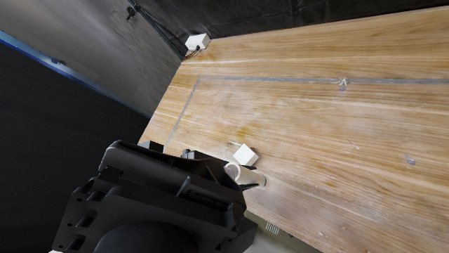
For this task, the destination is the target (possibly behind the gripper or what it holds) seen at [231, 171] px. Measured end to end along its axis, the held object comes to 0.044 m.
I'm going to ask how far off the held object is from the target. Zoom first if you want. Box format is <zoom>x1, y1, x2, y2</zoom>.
<zoom>190, 120, 290, 220</zoom>
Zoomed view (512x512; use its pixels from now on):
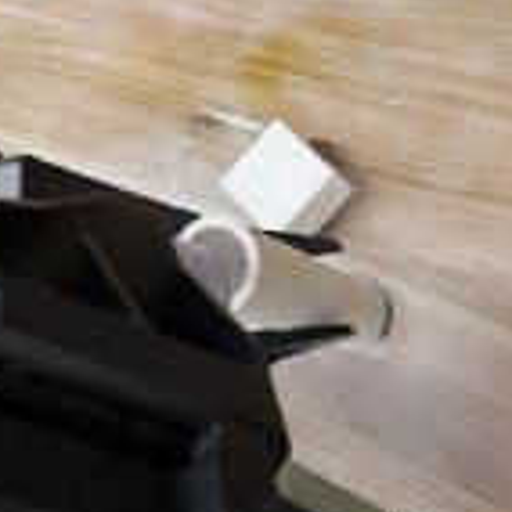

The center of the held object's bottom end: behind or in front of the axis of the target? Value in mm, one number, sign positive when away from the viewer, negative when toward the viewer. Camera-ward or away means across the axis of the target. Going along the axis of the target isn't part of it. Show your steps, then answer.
Leading end at [189, 311], target at [212, 264]
Gap along the axis ≈ 10.3 mm
Pushed straight on, it lands at [206, 314]
Its miss has a component of 4.3 px toward the viewer
Scale that way ≈ 3.39 px/mm
Offset = 4.3 / 3.39 = 1.3 mm
=> -1.3

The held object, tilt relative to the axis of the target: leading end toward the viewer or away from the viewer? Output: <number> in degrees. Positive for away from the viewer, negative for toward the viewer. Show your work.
Leading end at [189, 311]
10 mm back along its center line: [158, 305]
If it were straight, that would be at [172, 308]
The difference has a component of 15.9 px away from the viewer
At about 3.6 px/mm, that's 15.9 / 3.6 = 4.4 mm
Its back end leans asin(4.4 / 10) = 26° that way, so its leading end points toward the viewer
=> -26

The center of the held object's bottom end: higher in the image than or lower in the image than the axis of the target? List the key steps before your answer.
Leading end at [189, 311], target at [212, 264]
Gap along the axis ≈ 10.3 mm
Pushed straight on, it lands at [206, 314]
Its miss has a component of 49.9 px toward the bottom of the picture
Scale that way ≈ 3.88 px/mm
Offset = 49.9 / 3.88 = 12.9 mm
=> lower

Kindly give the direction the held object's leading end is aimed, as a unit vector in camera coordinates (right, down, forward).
[0.78, 0.34, 0.52]

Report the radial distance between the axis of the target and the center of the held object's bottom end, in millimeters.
12.9 mm

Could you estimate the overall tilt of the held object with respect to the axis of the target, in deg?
26°
